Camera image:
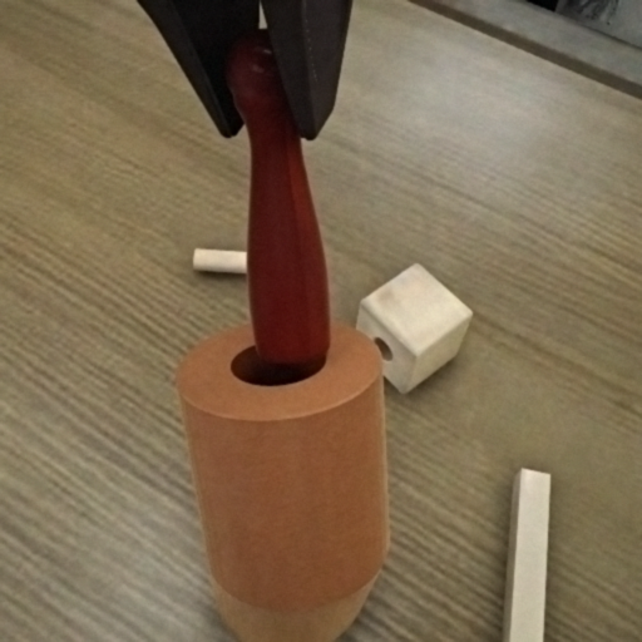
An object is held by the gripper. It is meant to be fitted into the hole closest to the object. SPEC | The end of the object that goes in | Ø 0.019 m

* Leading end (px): (293, 349)
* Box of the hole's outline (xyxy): [230, 339, 326, 386]
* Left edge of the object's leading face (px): (256, 352)
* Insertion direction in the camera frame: [0.07, 0.90, 0.43]
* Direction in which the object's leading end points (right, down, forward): [0.06, 0.92, 0.38]
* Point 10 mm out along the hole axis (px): (274, 323)
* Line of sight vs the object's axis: 66°
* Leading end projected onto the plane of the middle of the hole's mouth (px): (294, 354)
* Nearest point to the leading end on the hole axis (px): (278, 356)
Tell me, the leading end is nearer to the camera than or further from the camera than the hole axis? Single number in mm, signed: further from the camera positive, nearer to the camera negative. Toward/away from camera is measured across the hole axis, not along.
2.8
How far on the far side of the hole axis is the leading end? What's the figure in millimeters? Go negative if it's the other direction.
2.8
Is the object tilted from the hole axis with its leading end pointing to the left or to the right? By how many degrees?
Left, 1°
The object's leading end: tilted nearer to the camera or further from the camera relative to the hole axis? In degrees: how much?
Nearer, 3°
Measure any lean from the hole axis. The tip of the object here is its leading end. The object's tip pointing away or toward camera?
toward
